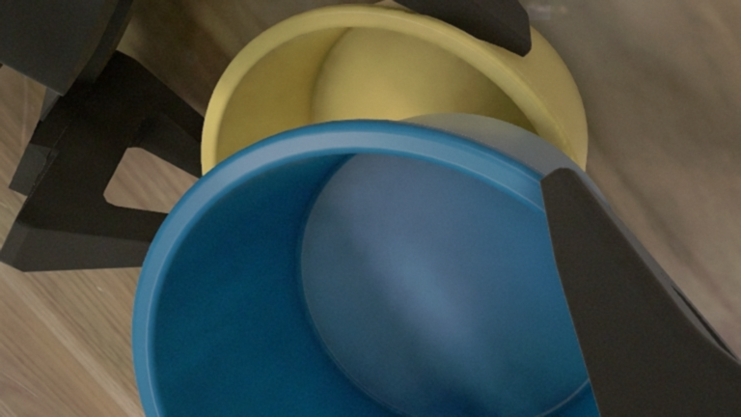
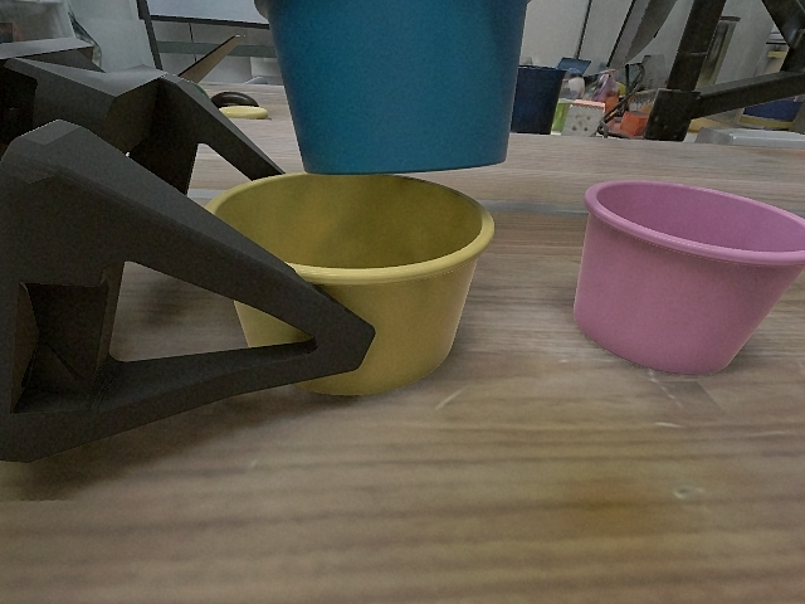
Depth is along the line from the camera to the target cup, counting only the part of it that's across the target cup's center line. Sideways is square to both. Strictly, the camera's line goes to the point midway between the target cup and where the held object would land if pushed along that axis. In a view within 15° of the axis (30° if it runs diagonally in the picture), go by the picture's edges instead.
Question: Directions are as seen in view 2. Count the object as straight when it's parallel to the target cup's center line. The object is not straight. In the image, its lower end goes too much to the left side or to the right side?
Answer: right
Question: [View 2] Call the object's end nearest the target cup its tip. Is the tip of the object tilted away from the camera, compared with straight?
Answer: No
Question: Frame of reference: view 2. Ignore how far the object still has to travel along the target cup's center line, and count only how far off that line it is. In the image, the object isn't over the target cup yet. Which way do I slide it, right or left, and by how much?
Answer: Left, 16.8 mm
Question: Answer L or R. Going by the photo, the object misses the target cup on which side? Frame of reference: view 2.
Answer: R
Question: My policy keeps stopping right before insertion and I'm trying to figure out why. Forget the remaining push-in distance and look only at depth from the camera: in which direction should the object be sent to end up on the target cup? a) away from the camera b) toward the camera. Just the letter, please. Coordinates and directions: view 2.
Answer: b
